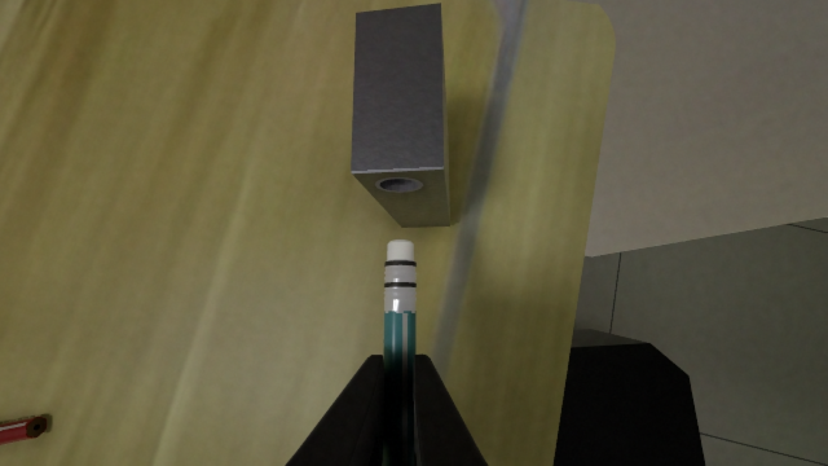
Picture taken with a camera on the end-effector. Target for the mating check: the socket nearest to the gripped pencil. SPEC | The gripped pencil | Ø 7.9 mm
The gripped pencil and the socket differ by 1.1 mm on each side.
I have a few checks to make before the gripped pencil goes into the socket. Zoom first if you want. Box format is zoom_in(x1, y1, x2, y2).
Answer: zoom_in(250, 120, 510, 380)
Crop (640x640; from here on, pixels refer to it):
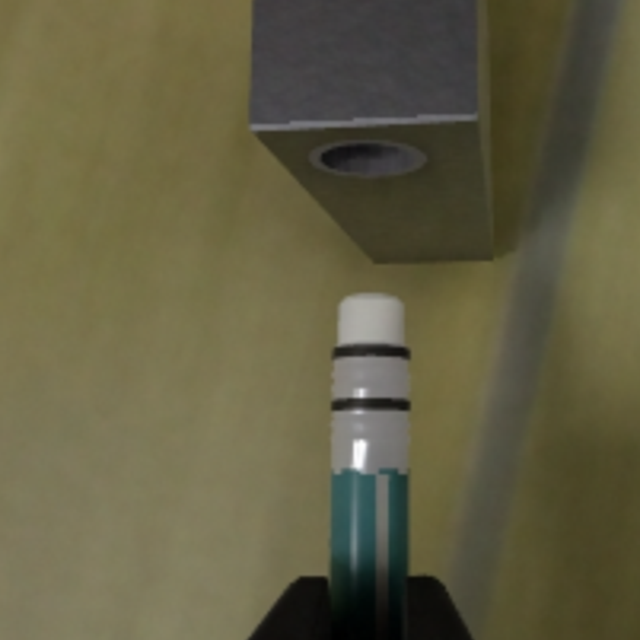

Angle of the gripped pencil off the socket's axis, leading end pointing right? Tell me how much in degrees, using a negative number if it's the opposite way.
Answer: 0

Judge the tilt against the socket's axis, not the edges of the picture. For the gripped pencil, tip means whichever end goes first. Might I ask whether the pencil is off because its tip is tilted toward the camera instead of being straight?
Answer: No

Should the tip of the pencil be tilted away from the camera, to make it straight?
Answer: No

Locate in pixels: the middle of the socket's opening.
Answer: [367, 159]

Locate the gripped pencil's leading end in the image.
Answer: [371, 298]

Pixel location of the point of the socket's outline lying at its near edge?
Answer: [367, 143]

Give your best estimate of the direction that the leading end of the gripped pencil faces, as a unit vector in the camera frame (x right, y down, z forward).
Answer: [0.00, -0.97, 0.23]
